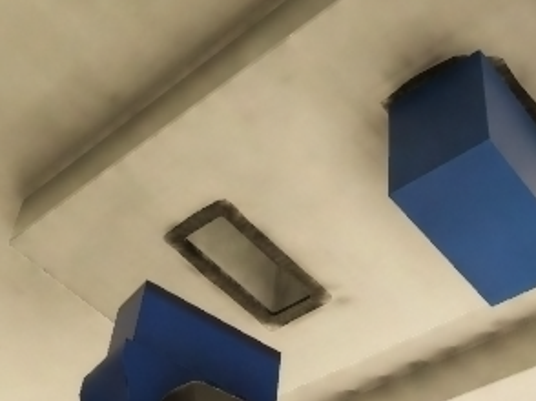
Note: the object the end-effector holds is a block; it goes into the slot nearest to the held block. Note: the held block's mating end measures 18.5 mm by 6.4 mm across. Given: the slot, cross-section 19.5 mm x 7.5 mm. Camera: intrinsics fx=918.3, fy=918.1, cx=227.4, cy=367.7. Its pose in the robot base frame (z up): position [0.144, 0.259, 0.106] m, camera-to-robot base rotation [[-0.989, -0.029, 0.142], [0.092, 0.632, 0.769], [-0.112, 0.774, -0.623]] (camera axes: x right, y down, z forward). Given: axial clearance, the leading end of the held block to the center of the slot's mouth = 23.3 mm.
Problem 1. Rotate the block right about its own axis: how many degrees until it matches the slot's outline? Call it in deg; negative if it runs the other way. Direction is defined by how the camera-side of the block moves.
12.5
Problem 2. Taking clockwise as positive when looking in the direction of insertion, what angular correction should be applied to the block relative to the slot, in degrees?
12.5°
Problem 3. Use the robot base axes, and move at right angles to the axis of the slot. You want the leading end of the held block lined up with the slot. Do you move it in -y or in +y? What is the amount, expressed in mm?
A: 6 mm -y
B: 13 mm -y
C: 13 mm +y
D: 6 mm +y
C
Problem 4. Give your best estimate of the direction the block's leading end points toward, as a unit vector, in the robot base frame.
[0.00, -0.02, -1.00]
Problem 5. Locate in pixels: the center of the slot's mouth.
x=248, y=268
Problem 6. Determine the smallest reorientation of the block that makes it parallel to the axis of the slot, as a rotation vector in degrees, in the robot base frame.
[1, 0, 0]
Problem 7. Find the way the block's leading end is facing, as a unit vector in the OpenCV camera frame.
[0.11, -0.79, 0.61]
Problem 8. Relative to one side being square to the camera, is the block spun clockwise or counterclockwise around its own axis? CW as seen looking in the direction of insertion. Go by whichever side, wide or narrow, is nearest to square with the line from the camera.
Clockwise
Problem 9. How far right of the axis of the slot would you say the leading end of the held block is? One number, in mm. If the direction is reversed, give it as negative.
-5
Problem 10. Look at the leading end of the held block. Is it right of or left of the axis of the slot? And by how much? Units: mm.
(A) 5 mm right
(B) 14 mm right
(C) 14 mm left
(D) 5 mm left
D
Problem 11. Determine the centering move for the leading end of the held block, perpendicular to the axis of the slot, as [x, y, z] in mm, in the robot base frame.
[-2.2, 13.0, 0.0]
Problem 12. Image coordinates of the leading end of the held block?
x=201, y=331
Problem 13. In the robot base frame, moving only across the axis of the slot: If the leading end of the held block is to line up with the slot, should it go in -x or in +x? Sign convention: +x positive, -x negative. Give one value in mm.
-2
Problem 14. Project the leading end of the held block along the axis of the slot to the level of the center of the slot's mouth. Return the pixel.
x=224, y=197
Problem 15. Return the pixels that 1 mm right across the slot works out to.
7.1
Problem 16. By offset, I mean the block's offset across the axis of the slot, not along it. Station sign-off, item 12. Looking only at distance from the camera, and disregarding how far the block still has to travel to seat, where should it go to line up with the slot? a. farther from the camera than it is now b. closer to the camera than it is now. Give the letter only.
a
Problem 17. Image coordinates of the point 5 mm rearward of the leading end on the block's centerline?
x=195, y=365
